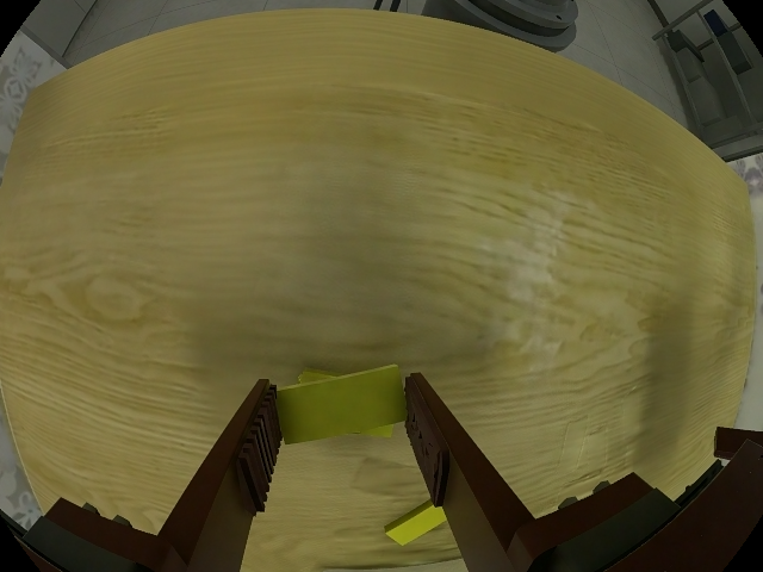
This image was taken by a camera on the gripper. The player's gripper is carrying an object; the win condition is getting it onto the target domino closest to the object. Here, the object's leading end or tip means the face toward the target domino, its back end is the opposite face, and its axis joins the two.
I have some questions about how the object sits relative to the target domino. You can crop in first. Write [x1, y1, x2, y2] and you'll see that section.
[210, 260, 440, 490]
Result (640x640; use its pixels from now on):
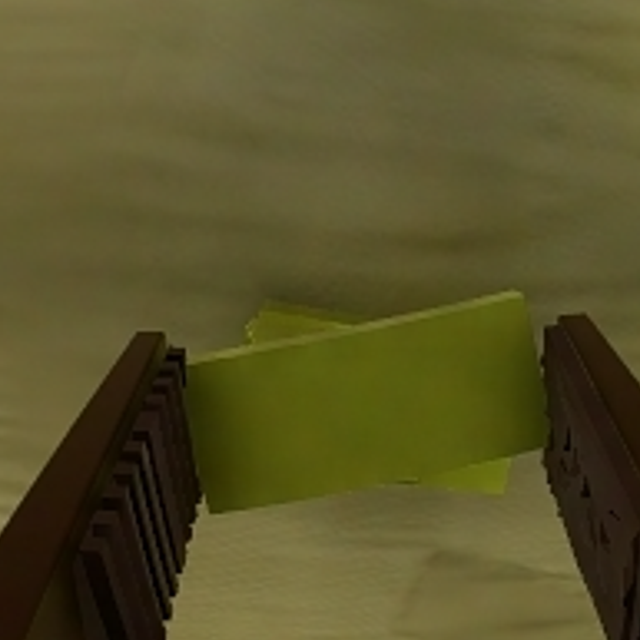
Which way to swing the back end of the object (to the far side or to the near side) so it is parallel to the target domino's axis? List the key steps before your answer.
If it were straight, the object would be seen about 23° from end-on
It's seen about 13° from end-on
Its back end leans 23 - 13 = 10° to the near side, so its leading end points to the far side
So: Far side
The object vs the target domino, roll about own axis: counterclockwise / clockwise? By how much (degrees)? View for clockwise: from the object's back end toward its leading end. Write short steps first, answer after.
Across its leading end, its midline runs from (200, 428) to (531, 361)
Matched to the target domino, that would run from (195, 369) to (533, 420)
So it's rolled about 21° counterclockwise
So: Counterclockwise, 21 degrees
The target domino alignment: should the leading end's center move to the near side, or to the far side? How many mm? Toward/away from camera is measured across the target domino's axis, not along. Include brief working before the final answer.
Leading end at (364, 399), target domino at (379, 428)
Gap along the axis ≈ 24.4 mm
Pushed straight on, it lands at (367, 340)
Its miss has a component of 87.1 px to the near side
Scale that way ≈ 5.67 px/mm
Offset = 87.1 / 5.67 = 15.4 mm
So: Far side, 15.4 mm
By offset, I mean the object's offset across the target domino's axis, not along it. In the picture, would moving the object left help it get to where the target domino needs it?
No
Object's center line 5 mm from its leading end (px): (363, 407)
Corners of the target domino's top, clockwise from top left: (247, 348), (526, 388), (504, 496), (235, 460)
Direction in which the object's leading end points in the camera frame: [-0.11, 0.15, 0.98]
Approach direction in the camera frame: [-0.11, -0.01, 0.99]
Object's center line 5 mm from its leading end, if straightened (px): (363, 414)
